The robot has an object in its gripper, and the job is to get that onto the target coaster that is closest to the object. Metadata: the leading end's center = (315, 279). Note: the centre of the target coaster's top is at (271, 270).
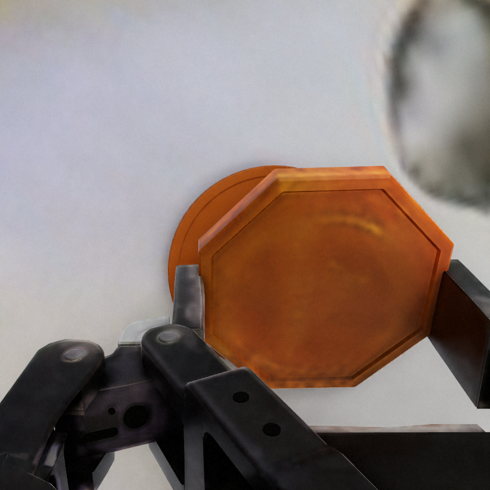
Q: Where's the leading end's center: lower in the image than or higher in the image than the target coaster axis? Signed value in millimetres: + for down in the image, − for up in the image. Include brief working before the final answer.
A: Leading end at (315, 279), target coaster at (271, 270)
Gap along the axis ≈ 33.2 mm
Pushed straight on, it lands at (285, 258)
Its miss has a component of 12.4 px up in the image
Scale that way ≈ 3.06 px/mm
Offset = 12.4 / 3.06 = 4.1 mm
Answer: -4.1
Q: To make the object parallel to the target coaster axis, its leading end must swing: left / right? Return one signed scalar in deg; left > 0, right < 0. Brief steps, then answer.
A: Leading end at (315, 279)
10 mm back along its center line: (322, 299)
If it were straight, that would be at (327, 287)
The difference has a component of 3.5 px left
At about 3.87 px/mm, that's 3.5 / 3.87 = 0.9 mm
Its rear end leans asin(0.9 / 10) = 5° that way, so its leading end points right
Answer: +5
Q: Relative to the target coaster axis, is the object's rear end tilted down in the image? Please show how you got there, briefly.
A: Leading end at (315, 279)
10 mm back along its center line: (322, 299)
If it were straight, that would be at (327, 287)
The difference has a component of 12.6 px down in the image
At about 3.85 px/mm, that's 12.6 / 3.85 = 3.3 mm
Its rear end leans asin(3.3 / 10) = 19° that way, so its leading end points up in the image
Answer: yes
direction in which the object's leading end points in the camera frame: [0.02, -0.51, 0.86]
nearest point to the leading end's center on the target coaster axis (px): (298, 294)
